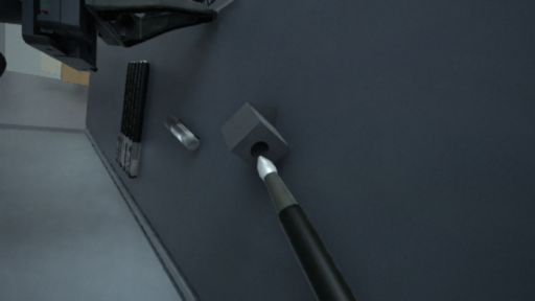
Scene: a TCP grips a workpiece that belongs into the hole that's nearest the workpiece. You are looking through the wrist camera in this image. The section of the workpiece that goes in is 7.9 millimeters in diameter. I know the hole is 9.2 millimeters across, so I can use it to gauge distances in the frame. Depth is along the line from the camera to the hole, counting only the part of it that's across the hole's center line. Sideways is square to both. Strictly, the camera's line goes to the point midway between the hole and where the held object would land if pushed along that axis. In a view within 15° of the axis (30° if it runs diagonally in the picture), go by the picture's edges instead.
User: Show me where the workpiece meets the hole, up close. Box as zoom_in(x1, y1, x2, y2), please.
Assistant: zoom_in(230, 110, 340, 220)
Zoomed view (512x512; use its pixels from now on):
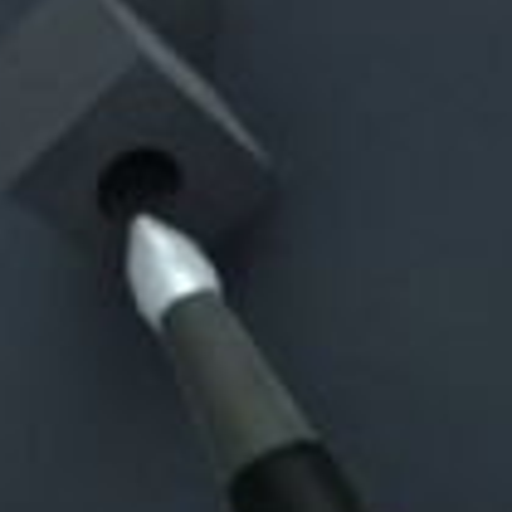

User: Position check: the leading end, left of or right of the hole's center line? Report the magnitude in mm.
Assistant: left, 1.6 mm

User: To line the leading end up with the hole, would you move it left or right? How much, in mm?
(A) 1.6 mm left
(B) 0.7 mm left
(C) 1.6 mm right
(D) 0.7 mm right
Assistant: C

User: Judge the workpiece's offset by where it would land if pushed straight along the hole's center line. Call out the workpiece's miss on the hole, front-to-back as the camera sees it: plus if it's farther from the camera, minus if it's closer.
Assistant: +2.4 mm

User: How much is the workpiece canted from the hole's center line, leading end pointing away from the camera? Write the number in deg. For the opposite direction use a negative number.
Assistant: -10

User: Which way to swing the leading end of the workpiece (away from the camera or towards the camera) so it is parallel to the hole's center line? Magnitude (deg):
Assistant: away, 10°

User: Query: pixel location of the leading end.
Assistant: (140, 222)

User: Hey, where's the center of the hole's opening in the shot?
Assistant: (138, 187)

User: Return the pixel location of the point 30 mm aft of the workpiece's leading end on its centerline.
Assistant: (268, 458)

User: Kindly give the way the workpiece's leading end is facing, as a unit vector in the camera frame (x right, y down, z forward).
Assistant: [-0.38, -0.64, 0.67]

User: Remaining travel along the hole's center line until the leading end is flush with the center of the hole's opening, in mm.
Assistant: 2.0 mm

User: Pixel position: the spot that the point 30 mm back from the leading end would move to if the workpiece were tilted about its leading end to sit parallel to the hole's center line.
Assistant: (254, 422)

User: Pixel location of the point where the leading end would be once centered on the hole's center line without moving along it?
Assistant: (144, 197)

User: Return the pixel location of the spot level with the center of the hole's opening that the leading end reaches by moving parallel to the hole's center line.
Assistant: (134, 211)
